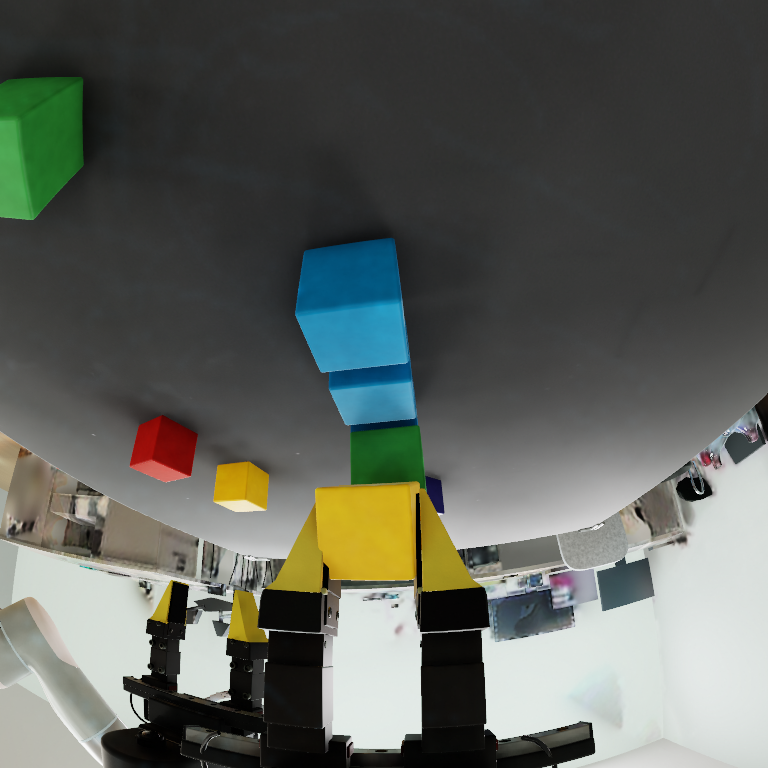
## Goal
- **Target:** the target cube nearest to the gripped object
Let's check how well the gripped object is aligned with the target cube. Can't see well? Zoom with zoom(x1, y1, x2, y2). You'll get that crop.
zoom(180, 320, 490, 630)
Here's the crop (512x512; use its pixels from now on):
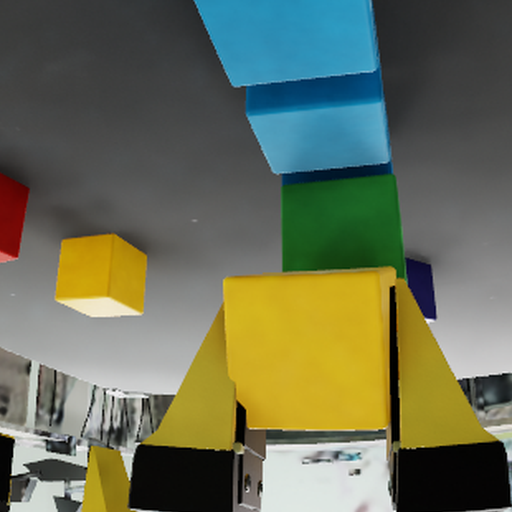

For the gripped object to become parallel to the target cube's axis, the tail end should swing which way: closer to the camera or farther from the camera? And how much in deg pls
20 degrees closer

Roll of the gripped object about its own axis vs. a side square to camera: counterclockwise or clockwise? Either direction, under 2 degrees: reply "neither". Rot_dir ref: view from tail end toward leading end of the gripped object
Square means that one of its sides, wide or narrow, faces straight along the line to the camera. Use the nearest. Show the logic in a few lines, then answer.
Across its leading end, its midline runs from (246, 274) to (388, 268)
Square to the camera, that would run from (242, 275) to (388, 267)
So it's rolled about 13° counterclockwise
So: Counterclockwise

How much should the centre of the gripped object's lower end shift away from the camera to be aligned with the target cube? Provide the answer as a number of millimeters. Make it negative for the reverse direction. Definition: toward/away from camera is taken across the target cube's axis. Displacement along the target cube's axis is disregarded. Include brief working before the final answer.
Leading end at (315, 272), target cube at (322, 141)
Gap along the axis ≈ 32.7 mm
Pushed straight on, it lands at (311, 134)
Its miss has a component of 6.8 px closer to the camera
Scale that way ≈ 2.18 px/mm
Offset = 6.8 / 2.18 = 3.1 mm
So: +3.1

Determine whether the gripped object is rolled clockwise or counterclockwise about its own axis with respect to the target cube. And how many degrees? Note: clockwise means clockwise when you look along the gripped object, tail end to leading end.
5 degrees counterclockwise

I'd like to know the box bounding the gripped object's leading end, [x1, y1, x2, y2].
[220, 266, 395, 276]

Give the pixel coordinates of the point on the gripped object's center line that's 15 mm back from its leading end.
(319, 343)

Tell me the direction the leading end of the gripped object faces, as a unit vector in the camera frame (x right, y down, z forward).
[-0.06, -0.97, 0.23]

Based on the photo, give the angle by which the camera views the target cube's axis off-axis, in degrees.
60

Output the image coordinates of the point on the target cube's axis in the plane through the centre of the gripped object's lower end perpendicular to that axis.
(328, 276)

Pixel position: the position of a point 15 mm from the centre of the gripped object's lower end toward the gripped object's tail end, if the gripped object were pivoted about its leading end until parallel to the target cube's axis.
(318, 342)

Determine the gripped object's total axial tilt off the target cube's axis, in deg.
20
